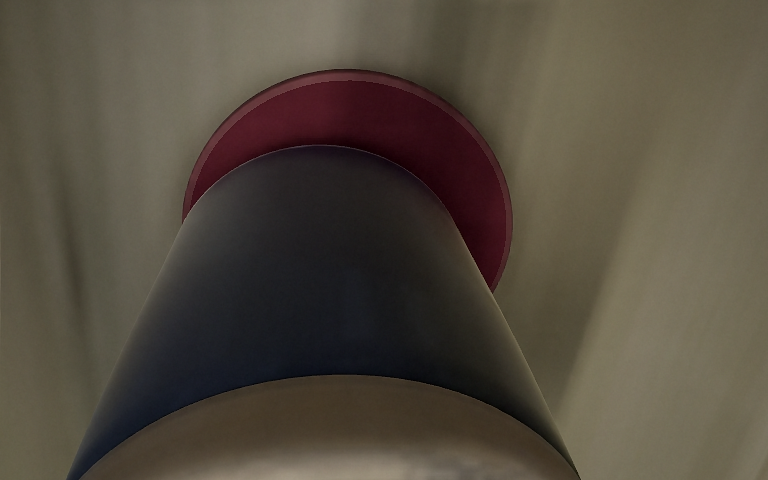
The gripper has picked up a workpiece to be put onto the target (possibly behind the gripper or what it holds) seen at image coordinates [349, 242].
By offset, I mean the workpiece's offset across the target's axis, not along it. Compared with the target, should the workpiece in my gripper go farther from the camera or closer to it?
It should go closer to the camera.

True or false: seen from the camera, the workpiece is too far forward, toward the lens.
False

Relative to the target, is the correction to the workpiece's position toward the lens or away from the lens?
Toward the lens

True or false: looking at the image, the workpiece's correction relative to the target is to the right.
True
